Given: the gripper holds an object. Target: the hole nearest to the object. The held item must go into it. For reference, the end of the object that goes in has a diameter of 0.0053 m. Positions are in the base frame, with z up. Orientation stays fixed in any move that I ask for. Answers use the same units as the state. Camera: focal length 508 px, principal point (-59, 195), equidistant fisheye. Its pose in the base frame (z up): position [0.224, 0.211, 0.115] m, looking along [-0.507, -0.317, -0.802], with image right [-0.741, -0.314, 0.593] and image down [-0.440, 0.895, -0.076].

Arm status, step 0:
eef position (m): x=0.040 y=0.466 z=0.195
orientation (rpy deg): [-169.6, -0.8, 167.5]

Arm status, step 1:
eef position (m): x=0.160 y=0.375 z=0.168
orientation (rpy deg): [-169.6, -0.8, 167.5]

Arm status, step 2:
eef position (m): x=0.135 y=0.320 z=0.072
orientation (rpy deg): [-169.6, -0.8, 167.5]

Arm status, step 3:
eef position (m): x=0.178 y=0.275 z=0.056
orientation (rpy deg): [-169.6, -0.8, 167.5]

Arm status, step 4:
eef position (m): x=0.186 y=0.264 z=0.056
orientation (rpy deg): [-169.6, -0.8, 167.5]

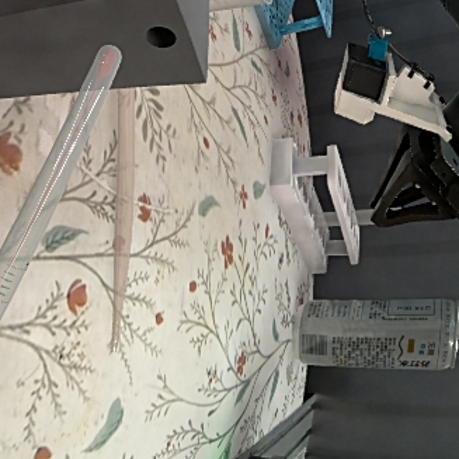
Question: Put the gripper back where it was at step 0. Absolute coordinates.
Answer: x=0.040 y=0.466 z=0.195
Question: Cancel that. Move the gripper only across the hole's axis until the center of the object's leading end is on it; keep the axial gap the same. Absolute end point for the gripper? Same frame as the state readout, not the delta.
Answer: x=0.182 y=0.264 z=0.066
